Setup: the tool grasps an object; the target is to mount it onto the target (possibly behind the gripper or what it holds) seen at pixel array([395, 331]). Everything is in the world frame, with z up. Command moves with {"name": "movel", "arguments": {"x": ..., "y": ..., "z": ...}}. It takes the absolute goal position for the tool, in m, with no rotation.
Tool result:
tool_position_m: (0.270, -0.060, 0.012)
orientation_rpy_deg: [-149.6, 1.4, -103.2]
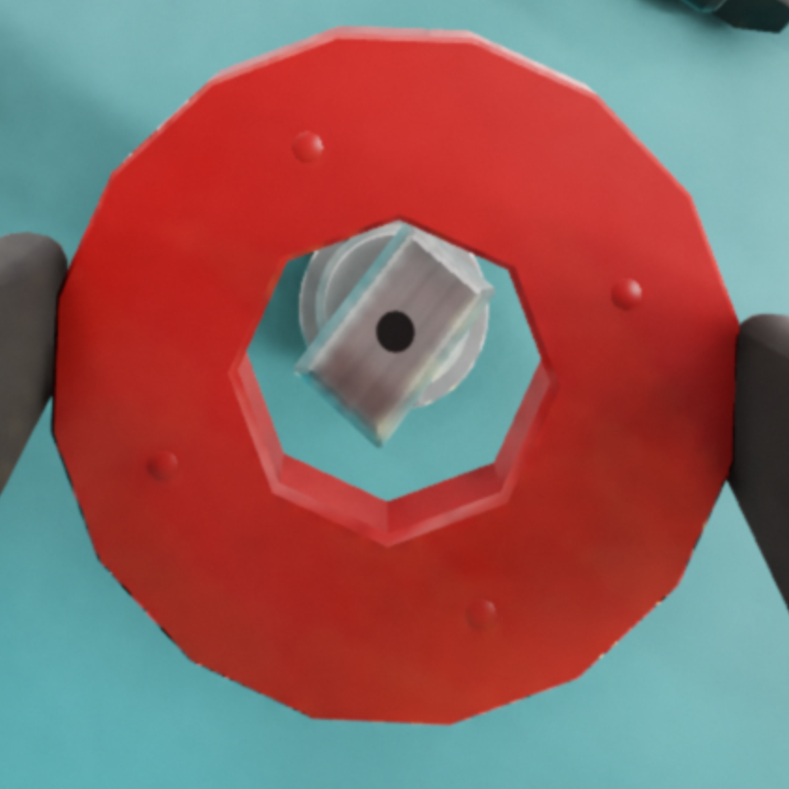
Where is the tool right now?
(0.270, -0.060, 0.012)
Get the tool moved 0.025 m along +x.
{"name": "movel", "arguments": {"x": 0.295, "y": -0.060, "z": 0.012}}
